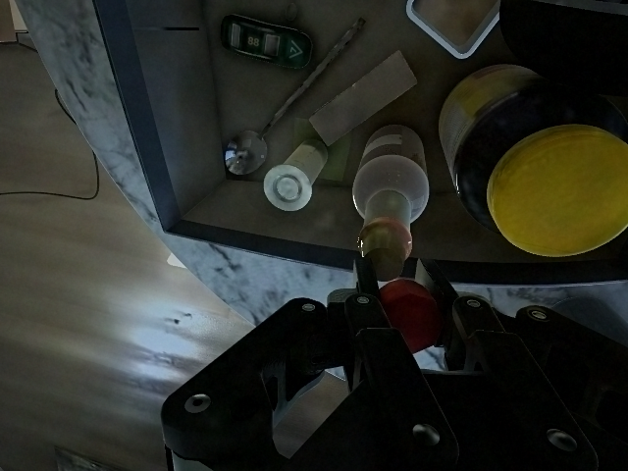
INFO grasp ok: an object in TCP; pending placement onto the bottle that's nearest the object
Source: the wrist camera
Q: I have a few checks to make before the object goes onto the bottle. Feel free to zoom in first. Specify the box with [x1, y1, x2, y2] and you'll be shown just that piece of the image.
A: [340, 220, 470, 350]
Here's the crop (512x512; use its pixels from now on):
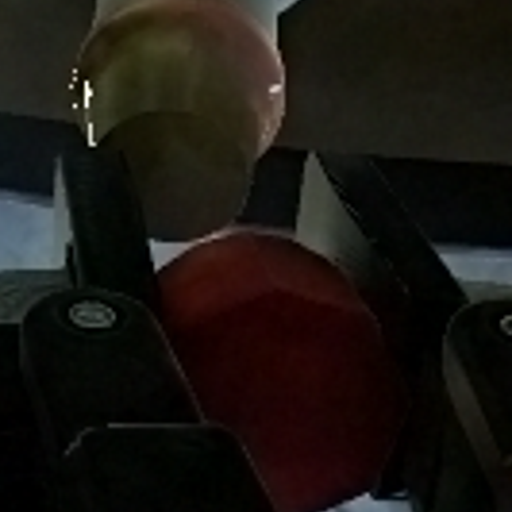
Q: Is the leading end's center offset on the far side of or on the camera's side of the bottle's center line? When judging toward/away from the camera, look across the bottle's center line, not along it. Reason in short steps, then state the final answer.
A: Leading end at (245, 342), bottle at (168, 178)
Gap along the axis ≈ 22.8 mm
Pushed straight on, it lands at (247, 213)
Its miss has a component of 29.3 px away from the camera
Scale that way ≈ 7.31 px/mm
Offset = 29.3 / 7.31 = 4.0 mm
=> far side
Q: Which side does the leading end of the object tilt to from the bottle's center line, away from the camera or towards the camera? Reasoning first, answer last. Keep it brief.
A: Leading end at (245, 342)
10 mm back along its center line: (268, 388)
If it were straight, that would be at (244, 410)
The difference has a component of 20.5 px towards the camera
At about 8.14 px/mm, that's 20.5 / 8.14 = 2.5 mm
Its rear end leans asin(2.5 / 10) = 14° that way, so its leading end points away from the camera
=> away
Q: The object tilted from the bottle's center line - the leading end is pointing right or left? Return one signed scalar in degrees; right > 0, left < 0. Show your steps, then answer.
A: Leading end at (245, 342)
10 mm back along its center line: (268, 388)
If it were straight, that would be at (244, 410)
The difference has a component of 22.0 px right
At about 10.95 px/mm, that's 22.0 / 10.95 = 2.0 mm
Its rear end leans asin(2.0 / 10) = 12° that way, so its leading end points left
=> -12
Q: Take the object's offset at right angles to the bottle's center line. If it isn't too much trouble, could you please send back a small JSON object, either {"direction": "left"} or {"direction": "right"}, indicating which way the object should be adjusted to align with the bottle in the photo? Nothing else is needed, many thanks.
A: {"direction": "left"}
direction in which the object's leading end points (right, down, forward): [0.02, -0.24, 0.97]
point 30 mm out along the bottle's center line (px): (151, 348)
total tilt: 19°
